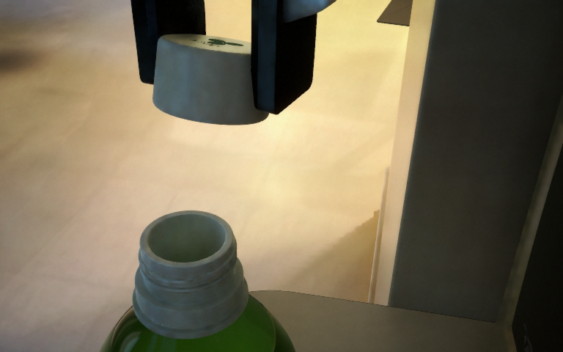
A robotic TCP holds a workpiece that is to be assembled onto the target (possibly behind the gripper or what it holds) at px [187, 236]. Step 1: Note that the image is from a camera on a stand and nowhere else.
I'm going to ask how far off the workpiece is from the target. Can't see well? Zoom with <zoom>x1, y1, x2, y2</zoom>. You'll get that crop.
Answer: <zoom>50, 0, 370, 320</zoom>
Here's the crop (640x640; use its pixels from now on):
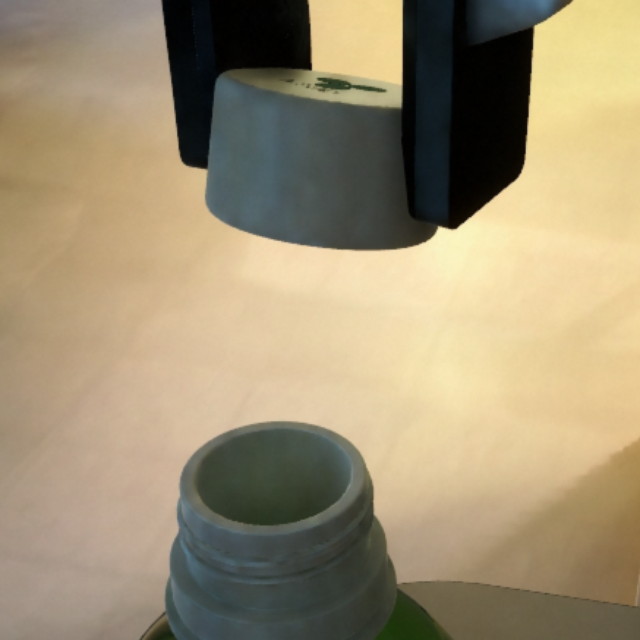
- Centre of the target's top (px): [274, 473]
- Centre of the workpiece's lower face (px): [322, 221]
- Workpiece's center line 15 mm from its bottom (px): [334, 105]
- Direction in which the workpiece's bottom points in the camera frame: [-0.14, 0.94, 0.31]
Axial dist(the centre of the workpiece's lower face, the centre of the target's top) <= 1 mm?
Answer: No
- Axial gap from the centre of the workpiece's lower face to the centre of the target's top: 30.9 mm
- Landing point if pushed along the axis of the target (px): [329, 416]
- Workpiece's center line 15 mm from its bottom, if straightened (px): [317, 111]
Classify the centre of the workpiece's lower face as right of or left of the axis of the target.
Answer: Right
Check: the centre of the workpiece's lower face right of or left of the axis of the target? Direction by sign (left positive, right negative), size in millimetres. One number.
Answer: -8.0
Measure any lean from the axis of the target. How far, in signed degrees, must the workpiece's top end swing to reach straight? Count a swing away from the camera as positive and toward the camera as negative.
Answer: -13°
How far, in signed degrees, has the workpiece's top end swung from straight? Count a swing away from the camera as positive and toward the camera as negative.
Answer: +13°
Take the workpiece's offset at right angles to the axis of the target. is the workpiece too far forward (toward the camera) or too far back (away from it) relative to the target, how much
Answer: too far back, 12.3 mm
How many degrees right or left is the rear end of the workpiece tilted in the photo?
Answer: 9° right.
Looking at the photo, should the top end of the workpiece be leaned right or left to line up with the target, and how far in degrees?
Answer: Left, 9°
